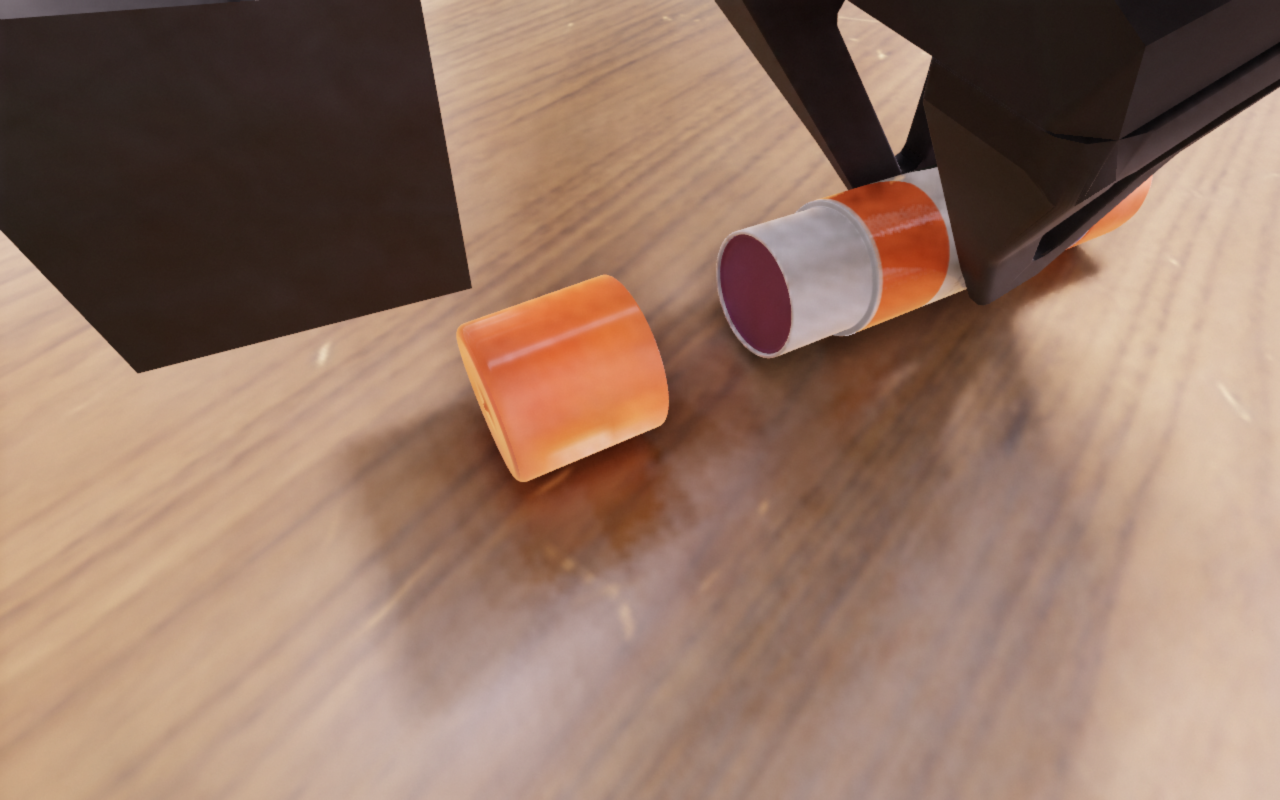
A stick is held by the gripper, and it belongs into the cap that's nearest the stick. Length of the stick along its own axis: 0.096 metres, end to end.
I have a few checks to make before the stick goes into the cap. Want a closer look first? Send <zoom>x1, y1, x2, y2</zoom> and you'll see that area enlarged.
<zoom>520, 10, 1040, 530</zoom>
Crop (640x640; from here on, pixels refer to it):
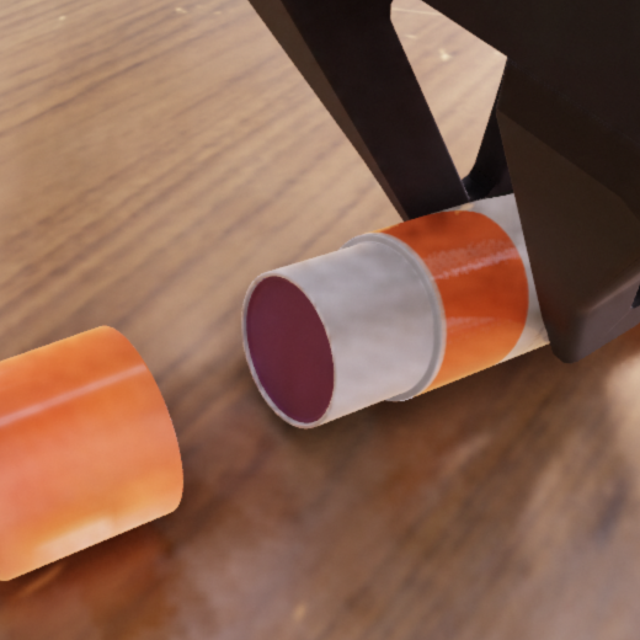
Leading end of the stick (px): (284, 352)
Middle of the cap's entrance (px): (133, 421)
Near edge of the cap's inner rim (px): (165, 410)
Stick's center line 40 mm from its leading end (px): (481, 284)
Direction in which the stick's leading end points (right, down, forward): [-0.89, 0.34, -0.31]
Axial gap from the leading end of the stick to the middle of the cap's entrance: 26.7 mm
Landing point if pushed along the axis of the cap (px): (128, 411)

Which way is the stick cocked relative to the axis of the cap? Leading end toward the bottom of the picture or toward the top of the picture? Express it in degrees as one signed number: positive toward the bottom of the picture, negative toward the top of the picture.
-1.4

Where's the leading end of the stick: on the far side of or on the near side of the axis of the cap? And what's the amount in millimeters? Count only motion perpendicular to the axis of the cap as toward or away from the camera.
Far side, 0.7 mm
